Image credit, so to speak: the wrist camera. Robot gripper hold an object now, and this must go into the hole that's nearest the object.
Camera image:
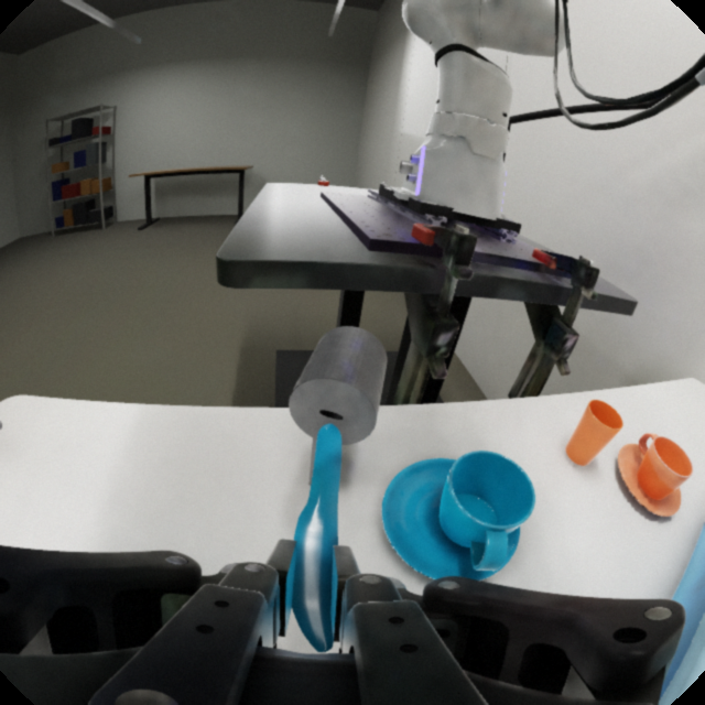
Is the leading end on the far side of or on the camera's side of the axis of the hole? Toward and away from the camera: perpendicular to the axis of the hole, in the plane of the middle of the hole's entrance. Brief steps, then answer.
Leading end at [330, 425], hole at [331, 414]
Gap along the axis ≈ 11.2 mm
Pushed straight in, it lands at [335, 410]
Its miss has a component of 5.8 px towards the camera
Scale that way ≈ 1.36 px/mm
Offset = 5.8 / 1.36 = 4.3 mm
So: camera's side

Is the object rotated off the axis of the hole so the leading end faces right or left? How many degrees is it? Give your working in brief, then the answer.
Leading end at [330, 425]
50 mm back along its center line: [321, 513]
If it were straight, that would be at [301, 510]
The difference has a component of 20.5 px right
At about 2.56 px/mm, that's 20.5 / 2.56 = 8.0 mm
Its rear end leans asin(8.0 / 50) = 9° that way, so its leading end points left
So: 9 deg left

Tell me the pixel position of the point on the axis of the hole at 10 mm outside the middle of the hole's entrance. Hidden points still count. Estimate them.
[326, 428]

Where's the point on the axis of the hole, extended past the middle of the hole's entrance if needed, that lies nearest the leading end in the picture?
[326, 429]

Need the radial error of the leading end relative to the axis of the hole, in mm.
4.5
